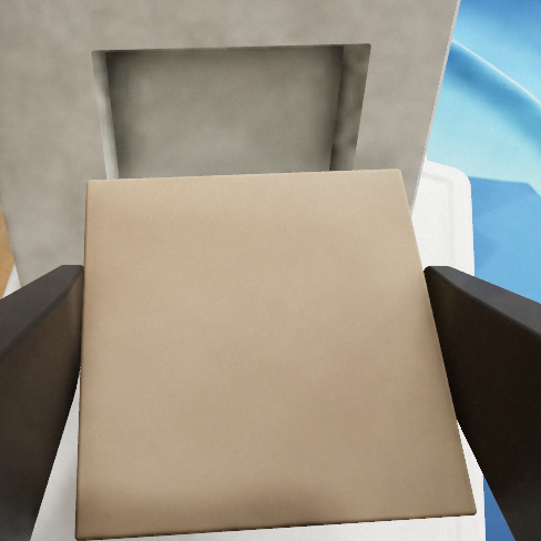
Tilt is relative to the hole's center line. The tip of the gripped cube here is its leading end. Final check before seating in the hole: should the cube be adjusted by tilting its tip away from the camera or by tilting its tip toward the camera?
It should be adjusted by tilting its tip 27.7° away from the camera.
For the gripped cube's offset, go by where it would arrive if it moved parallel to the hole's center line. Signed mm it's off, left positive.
1.0 mm
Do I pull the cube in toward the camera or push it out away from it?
Pull it in toward the camera, 8.3 mm.
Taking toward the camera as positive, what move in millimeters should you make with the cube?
8.3 mm
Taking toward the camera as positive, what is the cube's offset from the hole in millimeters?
-8.3 mm
